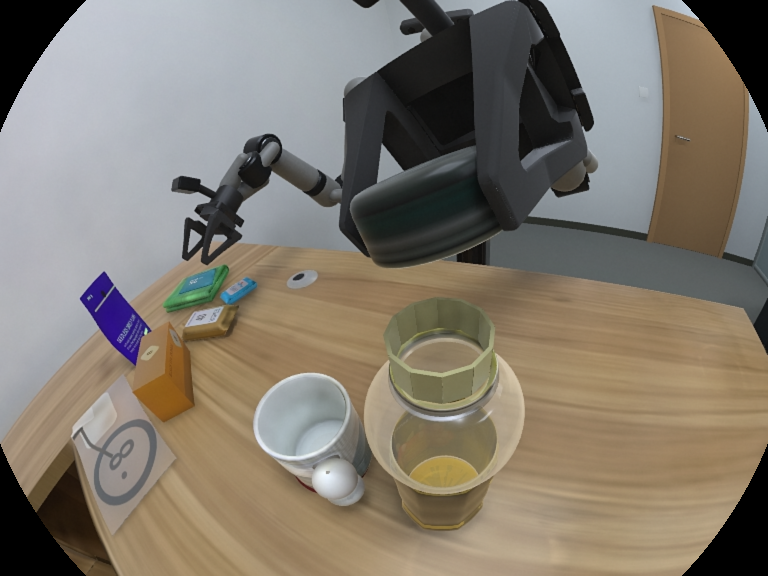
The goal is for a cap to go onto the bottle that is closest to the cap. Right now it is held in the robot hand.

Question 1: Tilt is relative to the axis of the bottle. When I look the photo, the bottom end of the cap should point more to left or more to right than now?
left
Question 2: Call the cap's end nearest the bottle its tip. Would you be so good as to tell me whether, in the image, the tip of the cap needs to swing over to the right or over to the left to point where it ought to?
It needs to swing 16.2° over to the left.
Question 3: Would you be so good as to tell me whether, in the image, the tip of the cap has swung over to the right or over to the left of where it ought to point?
It has swung 16.2° over to the right.
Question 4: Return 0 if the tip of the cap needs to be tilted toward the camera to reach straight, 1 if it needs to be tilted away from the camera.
1
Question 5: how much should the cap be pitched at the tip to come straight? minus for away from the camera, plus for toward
-8.5°
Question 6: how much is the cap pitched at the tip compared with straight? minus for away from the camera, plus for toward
+8.5°
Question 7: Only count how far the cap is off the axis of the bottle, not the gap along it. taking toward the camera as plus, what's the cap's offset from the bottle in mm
-5.7 mm
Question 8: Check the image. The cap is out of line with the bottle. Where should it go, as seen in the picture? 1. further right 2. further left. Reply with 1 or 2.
2
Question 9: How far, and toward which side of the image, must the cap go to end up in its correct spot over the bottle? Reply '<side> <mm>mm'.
left 3.4mm
